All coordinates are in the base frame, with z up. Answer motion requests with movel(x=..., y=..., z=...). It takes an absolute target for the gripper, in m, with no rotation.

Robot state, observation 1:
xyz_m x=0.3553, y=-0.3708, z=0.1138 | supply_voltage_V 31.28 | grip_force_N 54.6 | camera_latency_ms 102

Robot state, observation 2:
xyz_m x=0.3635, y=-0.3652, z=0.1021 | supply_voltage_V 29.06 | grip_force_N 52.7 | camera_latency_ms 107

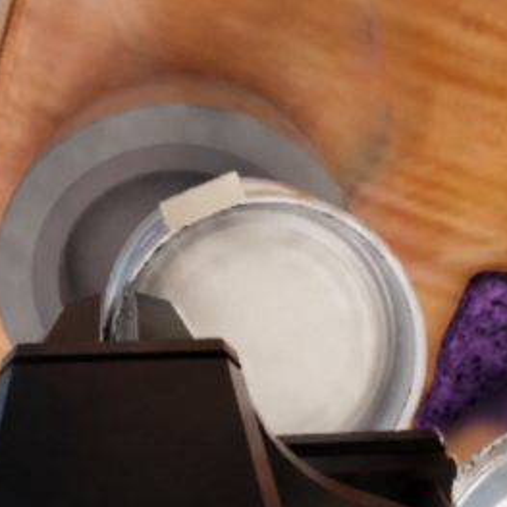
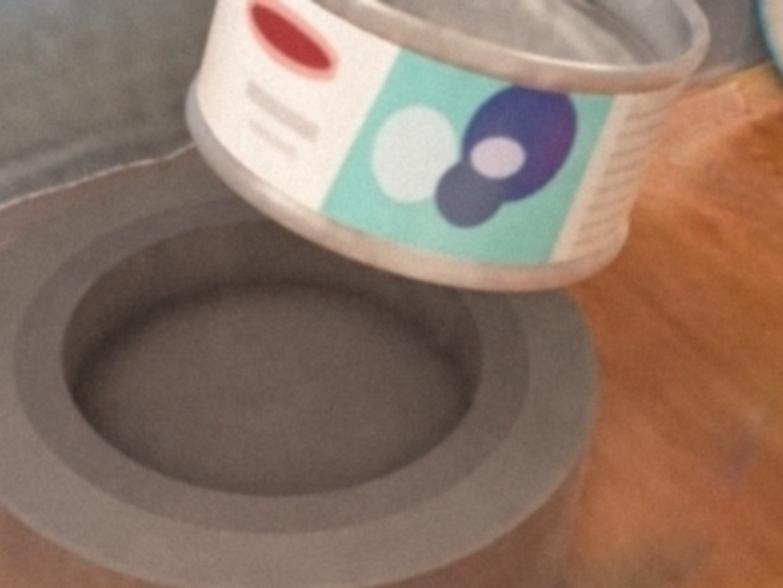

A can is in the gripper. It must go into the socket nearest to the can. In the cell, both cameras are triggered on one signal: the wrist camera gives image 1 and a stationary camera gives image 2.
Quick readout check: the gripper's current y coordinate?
-0.3652
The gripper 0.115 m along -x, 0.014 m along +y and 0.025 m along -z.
movel(x=0.2485, y=-0.3512, z=0.0771)
